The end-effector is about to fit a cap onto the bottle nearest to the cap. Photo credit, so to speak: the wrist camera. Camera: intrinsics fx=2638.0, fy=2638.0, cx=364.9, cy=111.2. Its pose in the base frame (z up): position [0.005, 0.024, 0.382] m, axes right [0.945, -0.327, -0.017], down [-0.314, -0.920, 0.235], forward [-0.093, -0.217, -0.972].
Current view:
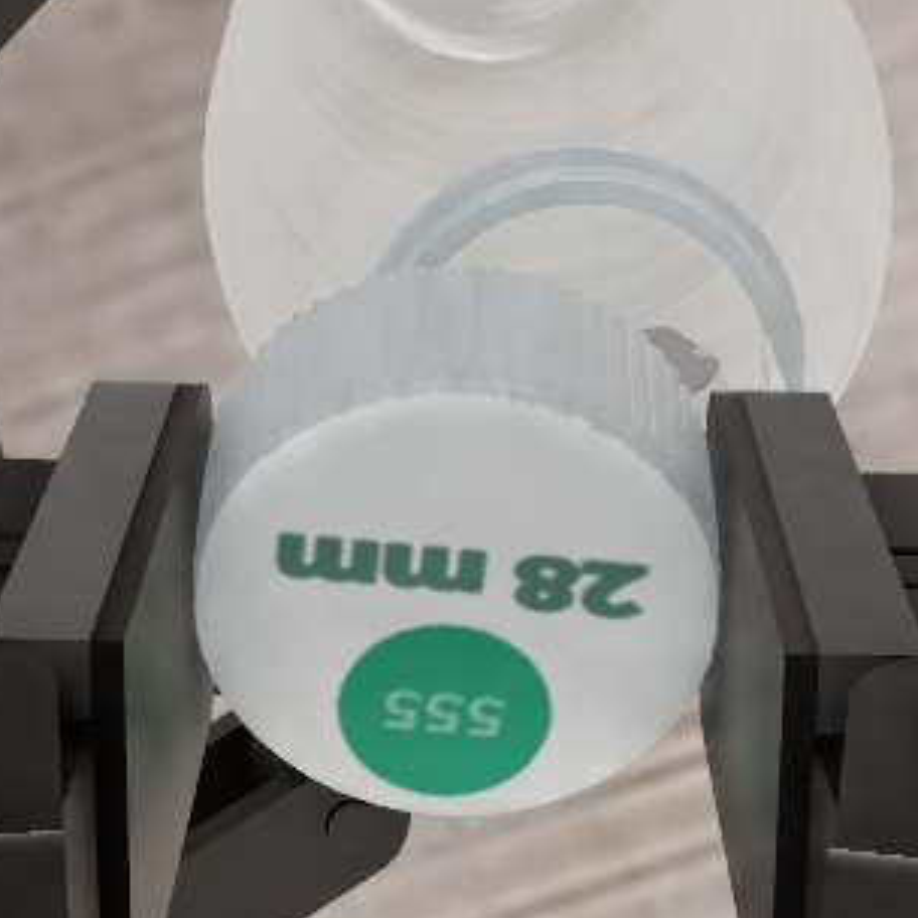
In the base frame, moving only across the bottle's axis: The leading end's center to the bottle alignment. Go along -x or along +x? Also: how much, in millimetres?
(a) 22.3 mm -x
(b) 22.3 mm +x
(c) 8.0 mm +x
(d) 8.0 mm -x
c

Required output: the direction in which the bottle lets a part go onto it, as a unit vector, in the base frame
[0.00, 0.00, -1.00]

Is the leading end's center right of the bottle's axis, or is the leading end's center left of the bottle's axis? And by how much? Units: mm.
Left, 8.8 mm

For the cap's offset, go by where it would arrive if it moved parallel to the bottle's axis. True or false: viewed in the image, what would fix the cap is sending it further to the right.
True

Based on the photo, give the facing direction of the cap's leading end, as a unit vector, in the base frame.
[0.09, 0.19, -0.98]

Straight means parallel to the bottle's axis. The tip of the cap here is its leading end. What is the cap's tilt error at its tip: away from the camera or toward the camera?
The tip is off by 12° toward the camera.

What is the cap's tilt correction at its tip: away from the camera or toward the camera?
The tip needs 12° away from the camera.

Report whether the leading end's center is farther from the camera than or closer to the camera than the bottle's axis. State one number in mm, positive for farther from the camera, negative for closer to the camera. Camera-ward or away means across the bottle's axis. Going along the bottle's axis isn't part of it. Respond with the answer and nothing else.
-3.0

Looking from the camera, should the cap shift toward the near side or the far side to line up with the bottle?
Far side
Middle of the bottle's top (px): [595, 448]
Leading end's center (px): [457, 483]
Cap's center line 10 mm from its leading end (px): [457, 580]
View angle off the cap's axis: 34 degrees
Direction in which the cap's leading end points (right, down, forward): [0.04, -0.43, 0.90]
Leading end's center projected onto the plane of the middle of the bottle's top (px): [454, 420]
